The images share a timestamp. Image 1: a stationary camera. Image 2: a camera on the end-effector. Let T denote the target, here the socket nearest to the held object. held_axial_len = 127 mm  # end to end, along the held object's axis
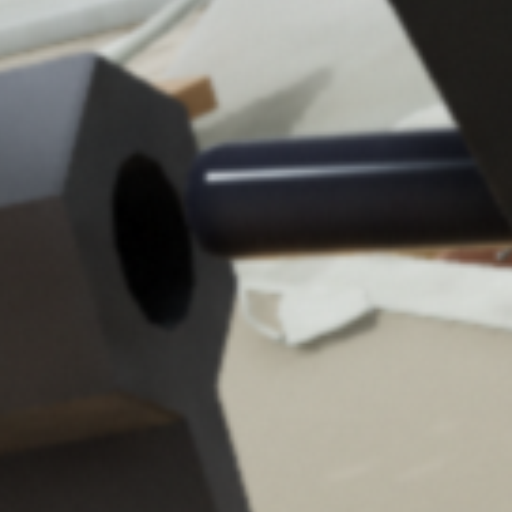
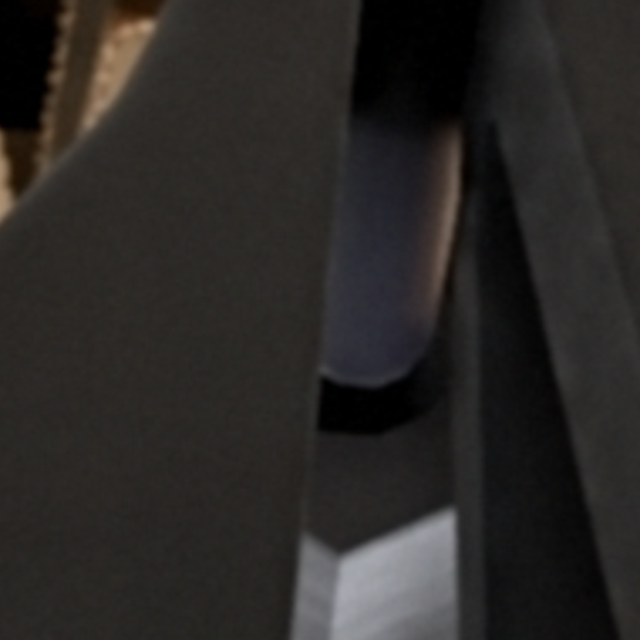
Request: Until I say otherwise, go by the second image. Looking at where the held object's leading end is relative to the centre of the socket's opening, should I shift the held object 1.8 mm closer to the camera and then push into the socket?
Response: Not yet. That move goes the wrong way. Swing the held object's back end 8° closer to the camera, pivoting on its leading end. Move the held object 1.8 mm farther from the camera. Then guide it straight in.
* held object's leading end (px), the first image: (197,203)
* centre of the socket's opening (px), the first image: (153,241)
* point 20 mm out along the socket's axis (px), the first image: (448,180)
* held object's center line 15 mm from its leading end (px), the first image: (425,189)
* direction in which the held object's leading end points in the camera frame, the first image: [-0.91, 0.03, 0.41]
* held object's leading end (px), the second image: (358,339)
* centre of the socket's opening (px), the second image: (354,338)
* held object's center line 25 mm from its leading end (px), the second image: (403,29)
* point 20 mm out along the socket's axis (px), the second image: (378,151)
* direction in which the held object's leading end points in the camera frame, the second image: [-0.05, 0.60, 0.80]
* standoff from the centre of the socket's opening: 3.7 mm
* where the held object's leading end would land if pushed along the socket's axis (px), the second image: (354,369)
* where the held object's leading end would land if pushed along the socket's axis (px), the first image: (144,214)
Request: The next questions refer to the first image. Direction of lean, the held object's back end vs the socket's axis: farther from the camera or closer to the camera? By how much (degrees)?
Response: farther, 1°
